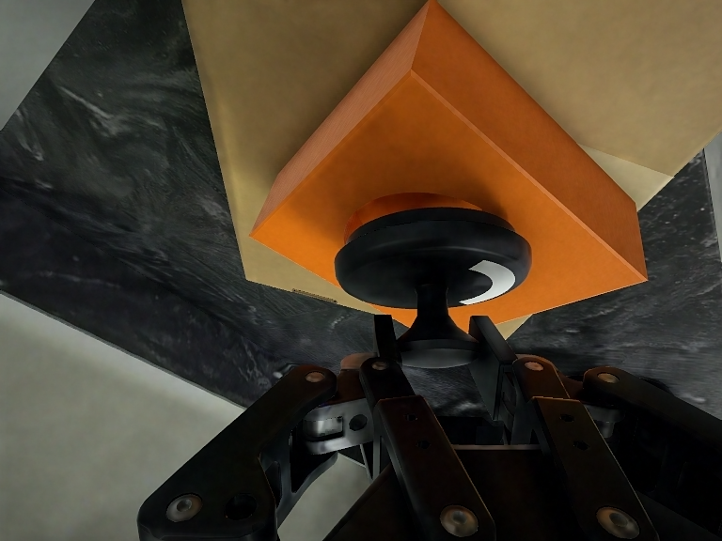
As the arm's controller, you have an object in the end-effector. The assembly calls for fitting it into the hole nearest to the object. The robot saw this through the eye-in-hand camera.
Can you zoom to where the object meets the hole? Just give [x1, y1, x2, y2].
[200, 0, 650, 450]
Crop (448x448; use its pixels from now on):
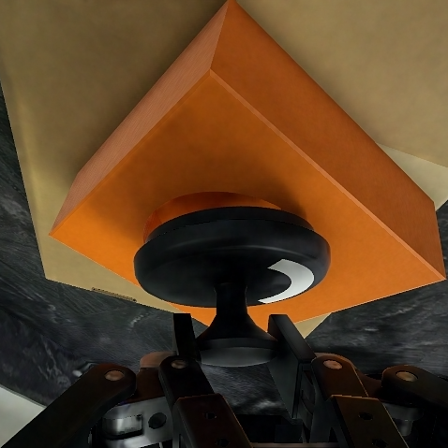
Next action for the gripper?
Swing the object's tail end 12 degrees to the left and 13 degrees toward the viewer, pivoting on its leading end. Shift the object 0.0008 m to the left and 0.0181 m away from the viewer. Then guide it straight in.
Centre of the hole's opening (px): (224, 252)
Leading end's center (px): (227, 247)
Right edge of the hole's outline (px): (311, 266)
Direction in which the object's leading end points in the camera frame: [0.00, -0.93, 0.36]
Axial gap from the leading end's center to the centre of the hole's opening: 0.0106 m
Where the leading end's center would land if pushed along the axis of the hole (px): (231, 227)
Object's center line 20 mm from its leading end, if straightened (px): (220, 288)
